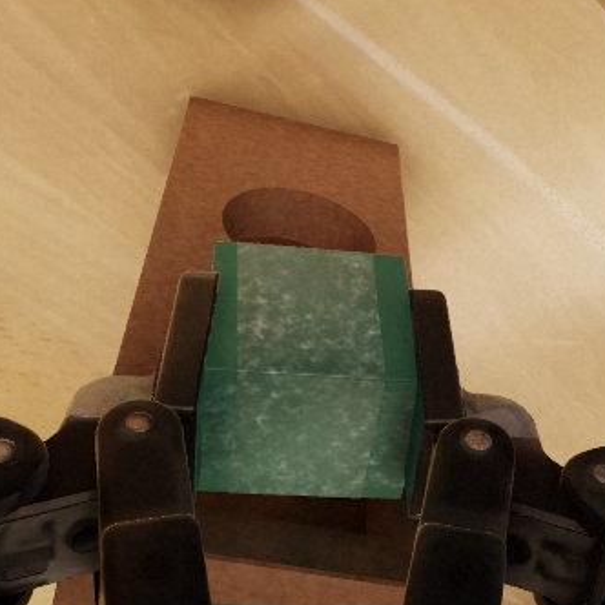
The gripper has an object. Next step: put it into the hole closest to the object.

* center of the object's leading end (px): [296, 421]
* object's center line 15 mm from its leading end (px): [305, 357]
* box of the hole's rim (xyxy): [169, 348, 392, 538]
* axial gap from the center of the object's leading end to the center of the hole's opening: 6.0 mm
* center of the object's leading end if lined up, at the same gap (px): [296, 413]
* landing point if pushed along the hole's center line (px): [288, 445]
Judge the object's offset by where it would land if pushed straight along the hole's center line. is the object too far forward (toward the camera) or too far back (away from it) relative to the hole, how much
too far forward, 2.1 mm
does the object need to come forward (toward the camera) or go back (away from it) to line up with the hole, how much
back, 2.1 mm
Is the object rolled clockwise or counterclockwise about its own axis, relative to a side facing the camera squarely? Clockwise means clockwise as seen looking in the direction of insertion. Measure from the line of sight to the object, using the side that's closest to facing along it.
counterclockwise
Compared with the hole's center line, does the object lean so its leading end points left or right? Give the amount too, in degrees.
right, 7.7°
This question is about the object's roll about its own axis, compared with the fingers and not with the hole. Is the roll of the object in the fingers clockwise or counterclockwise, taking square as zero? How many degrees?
counterclockwise, 1.6°
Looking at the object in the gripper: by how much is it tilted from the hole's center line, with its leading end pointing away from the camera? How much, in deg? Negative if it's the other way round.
-0.3
